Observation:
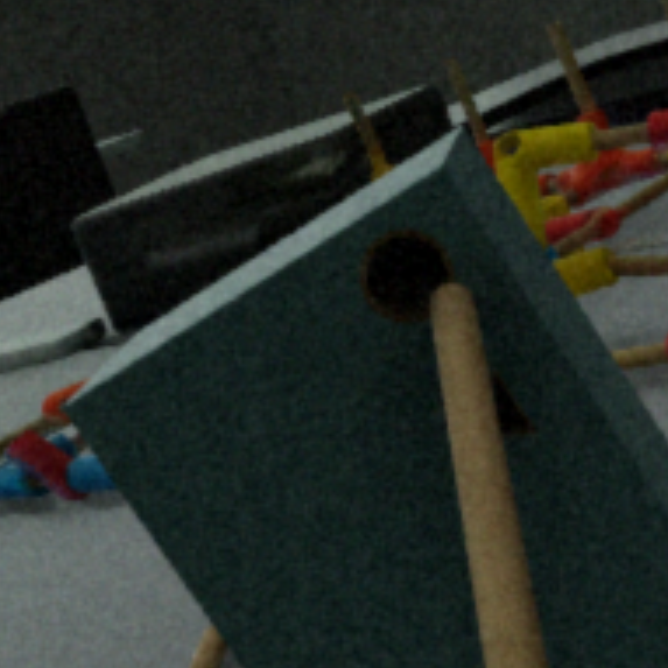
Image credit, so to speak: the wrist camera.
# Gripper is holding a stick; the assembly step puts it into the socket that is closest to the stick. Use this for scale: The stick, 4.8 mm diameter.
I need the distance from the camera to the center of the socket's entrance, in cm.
21.8 cm
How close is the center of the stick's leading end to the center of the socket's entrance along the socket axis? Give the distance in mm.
Can't tell exactly when looking along the axis: roughly 0 to 6 mm. A side view would help.
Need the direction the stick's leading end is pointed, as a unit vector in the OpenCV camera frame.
[-0.12, -0.42, 0.90]
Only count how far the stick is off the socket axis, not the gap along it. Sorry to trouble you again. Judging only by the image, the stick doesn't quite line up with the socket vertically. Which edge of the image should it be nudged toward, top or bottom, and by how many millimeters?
Top, 3 mm
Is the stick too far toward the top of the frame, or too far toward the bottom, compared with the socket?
Too far toward the bottom
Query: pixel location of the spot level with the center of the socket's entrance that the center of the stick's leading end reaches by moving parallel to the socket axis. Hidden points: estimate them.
[451, 301]
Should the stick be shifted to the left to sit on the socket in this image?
Yes
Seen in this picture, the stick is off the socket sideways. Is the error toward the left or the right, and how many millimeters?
Toward the right, 5 mm
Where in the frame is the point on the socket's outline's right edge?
[447, 276]
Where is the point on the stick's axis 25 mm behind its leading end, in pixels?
[471, 415]
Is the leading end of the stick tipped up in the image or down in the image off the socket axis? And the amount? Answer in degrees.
14° up
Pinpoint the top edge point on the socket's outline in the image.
[406, 235]
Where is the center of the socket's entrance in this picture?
[406, 276]
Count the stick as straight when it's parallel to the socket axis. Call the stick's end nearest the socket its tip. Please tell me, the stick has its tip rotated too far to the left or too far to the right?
Too far to the left.
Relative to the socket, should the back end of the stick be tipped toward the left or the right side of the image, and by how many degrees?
Toward the left side, 8 degrees
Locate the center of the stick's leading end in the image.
[451, 302]
